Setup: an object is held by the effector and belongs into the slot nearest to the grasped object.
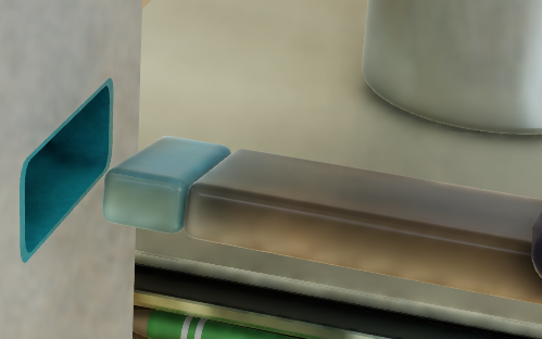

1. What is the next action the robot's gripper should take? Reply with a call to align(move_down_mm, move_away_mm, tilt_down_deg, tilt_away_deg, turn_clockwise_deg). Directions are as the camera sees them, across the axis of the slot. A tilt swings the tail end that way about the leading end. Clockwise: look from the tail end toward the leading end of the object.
align(0.1, 0.1, 0, 0, -11)
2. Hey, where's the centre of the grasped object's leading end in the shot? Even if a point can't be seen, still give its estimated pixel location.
(130, 175)
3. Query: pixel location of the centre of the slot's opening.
(69, 165)
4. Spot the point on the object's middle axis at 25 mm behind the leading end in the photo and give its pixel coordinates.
(319, 208)
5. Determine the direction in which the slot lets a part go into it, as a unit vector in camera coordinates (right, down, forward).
[-0.94, -0.16, 0.29]
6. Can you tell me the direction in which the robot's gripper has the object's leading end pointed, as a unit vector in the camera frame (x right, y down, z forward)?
[-0.94, -0.16, 0.29]
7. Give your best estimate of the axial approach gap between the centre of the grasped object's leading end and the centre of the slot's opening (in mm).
8.5
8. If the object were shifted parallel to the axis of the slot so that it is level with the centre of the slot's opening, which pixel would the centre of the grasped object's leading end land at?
(69, 164)
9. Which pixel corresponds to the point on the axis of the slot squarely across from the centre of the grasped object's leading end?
(130, 176)
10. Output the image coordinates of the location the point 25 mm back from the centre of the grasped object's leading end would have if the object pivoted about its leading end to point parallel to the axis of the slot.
(319, 208)
